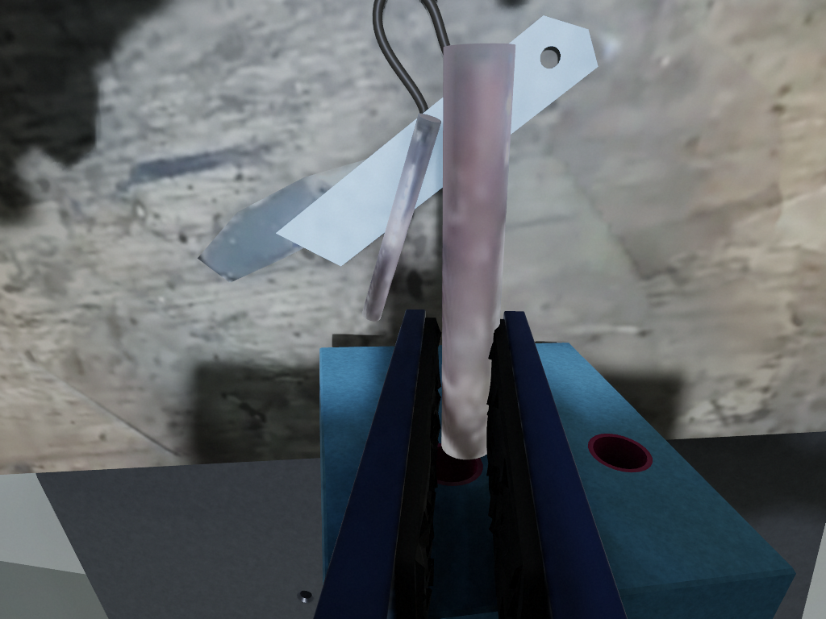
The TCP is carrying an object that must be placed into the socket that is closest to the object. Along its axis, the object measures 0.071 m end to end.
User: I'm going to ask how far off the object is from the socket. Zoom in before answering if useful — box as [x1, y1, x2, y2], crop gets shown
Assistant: [330, 260, 650, 580]
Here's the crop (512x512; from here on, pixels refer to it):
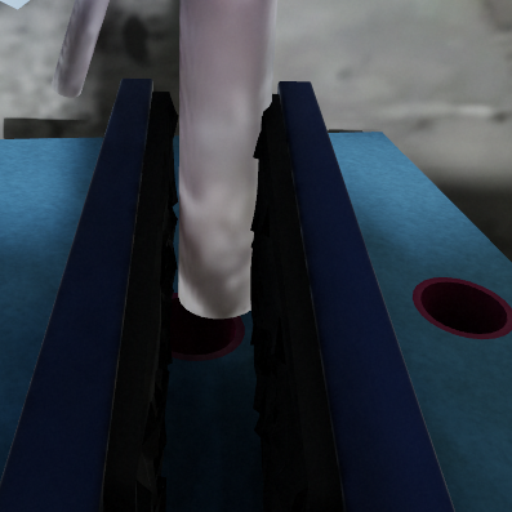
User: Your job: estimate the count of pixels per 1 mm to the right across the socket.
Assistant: 7.9
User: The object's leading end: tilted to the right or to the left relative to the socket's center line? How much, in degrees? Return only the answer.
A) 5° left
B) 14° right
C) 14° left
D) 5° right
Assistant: D
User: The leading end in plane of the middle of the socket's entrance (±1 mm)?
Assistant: No
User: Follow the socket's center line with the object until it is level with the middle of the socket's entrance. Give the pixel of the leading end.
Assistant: [214, 328]
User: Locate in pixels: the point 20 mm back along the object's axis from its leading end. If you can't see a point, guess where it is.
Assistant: [223, 154]
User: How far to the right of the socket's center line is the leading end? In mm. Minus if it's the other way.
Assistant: 3.0
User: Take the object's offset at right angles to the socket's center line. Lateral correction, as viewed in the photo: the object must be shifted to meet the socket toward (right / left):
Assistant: Left
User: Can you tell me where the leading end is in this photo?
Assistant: [219, 294]
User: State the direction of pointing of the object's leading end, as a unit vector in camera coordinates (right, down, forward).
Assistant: [0.02, 0.91, 0.40]
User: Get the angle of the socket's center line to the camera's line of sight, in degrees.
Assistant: 50
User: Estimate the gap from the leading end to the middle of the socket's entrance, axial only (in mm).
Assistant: 5.4
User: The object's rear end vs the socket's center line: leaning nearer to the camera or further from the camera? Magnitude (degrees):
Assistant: 1° nearer
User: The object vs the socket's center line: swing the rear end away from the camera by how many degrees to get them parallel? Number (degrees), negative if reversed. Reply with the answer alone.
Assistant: 1
